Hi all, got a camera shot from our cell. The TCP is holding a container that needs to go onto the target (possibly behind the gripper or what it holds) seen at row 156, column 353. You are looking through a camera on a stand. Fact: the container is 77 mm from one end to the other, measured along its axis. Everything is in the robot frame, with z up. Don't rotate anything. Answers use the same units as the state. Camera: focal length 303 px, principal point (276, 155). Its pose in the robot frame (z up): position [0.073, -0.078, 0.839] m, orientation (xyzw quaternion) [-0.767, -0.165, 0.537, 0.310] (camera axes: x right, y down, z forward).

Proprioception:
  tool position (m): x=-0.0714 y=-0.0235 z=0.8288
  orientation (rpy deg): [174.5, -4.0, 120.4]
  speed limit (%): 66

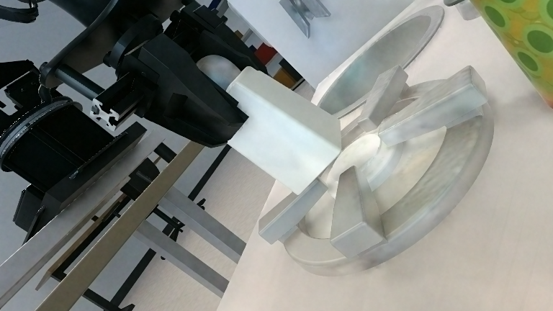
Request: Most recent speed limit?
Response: 66%
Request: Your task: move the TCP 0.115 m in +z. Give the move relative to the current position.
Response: x=0.0000 y=0.0000 z=0.1150
